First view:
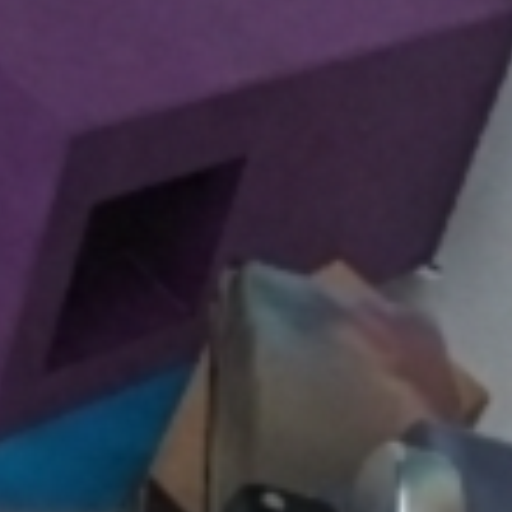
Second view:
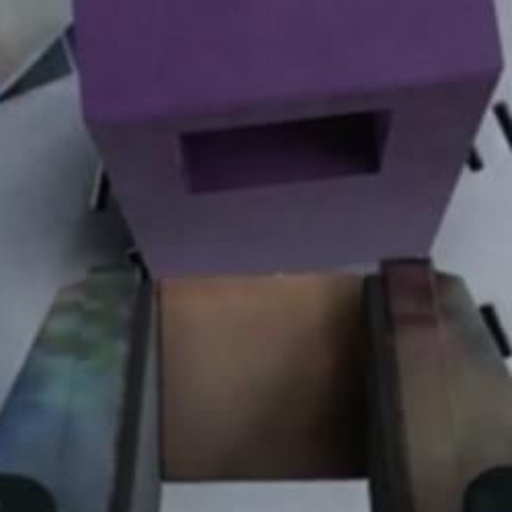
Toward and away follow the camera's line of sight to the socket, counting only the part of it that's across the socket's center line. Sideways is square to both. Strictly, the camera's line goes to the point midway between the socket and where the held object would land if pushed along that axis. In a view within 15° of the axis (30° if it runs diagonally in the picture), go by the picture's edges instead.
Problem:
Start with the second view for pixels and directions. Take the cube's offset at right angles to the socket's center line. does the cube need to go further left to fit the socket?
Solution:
no
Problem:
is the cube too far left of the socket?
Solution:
yes
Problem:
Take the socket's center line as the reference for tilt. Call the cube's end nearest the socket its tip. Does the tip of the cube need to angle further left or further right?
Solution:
Further left
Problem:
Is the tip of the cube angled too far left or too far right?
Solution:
Too far right
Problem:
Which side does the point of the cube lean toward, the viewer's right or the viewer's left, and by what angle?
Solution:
The viewer's right, 5°
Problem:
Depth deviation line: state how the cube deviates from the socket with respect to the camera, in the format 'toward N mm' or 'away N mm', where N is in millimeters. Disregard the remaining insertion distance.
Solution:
away 3.3 mm
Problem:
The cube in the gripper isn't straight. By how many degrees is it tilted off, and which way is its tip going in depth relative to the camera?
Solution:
5°, tip toward the camera
